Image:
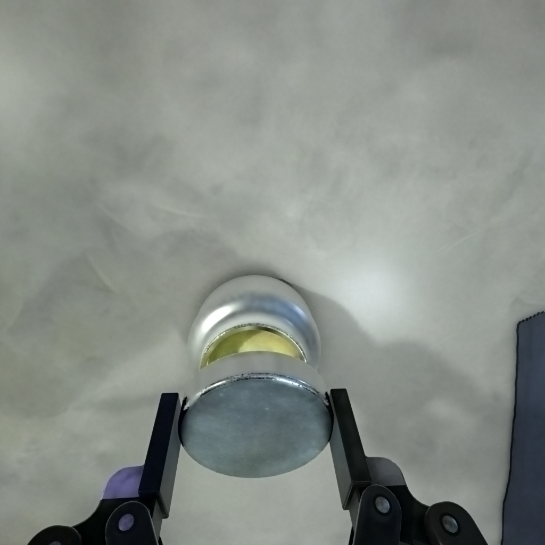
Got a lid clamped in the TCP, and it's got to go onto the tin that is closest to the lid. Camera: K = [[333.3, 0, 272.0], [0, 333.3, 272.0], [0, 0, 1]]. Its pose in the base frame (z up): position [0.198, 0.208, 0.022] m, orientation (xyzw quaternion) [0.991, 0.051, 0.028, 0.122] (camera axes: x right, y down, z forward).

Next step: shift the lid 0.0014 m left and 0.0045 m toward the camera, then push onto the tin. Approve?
No. That move goes the wrong way. Swing the lid's tail end 14° toward the camera, pivoting on its leading end. Move the lid 0.0014 m left and 0.0045 m away from the camera. Then guide it straight on.

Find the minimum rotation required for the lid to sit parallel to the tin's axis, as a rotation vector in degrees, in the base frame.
[-14, -3, 0]

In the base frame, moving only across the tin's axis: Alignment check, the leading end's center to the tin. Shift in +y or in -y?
-y

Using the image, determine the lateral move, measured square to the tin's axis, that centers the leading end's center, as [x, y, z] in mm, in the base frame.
[-1.1, -4.6, 0.0]
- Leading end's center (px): (256,405)
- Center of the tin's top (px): (254,374)
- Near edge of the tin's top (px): (254,323)
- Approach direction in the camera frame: [-0.04, -0.24, 0.97]
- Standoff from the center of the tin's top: 0.0324 m
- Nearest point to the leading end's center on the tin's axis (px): (253,414)
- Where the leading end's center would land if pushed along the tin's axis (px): (256,367)
